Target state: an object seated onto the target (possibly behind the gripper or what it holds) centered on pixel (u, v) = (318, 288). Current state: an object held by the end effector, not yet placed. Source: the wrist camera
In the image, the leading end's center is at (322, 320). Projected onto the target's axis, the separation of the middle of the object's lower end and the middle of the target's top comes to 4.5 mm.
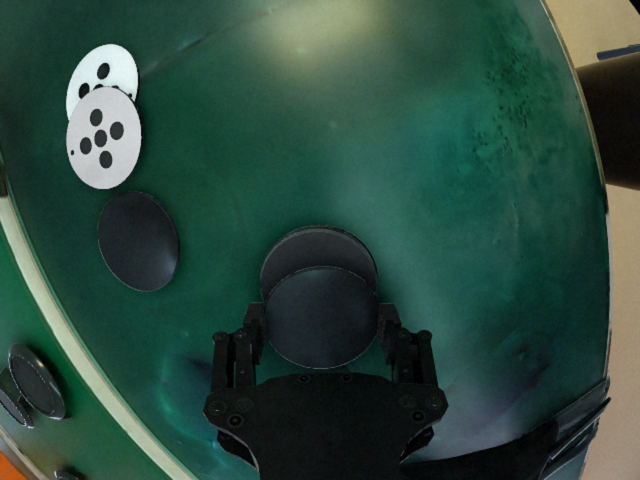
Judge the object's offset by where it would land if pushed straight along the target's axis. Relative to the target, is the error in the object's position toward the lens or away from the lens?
Away from the lens
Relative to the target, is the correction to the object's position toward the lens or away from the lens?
Toward the lens
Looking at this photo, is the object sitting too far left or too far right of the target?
It's sitting too far right.
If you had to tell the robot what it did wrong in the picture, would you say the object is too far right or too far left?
I'd say it's too far right.
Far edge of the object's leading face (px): (316, 365)
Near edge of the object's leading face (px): (327, 265)
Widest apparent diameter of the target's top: 118 px
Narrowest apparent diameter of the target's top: 108 px
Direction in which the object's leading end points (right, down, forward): [-0.04, -0.29, 0.96]
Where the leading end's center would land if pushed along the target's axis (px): (322, 316)
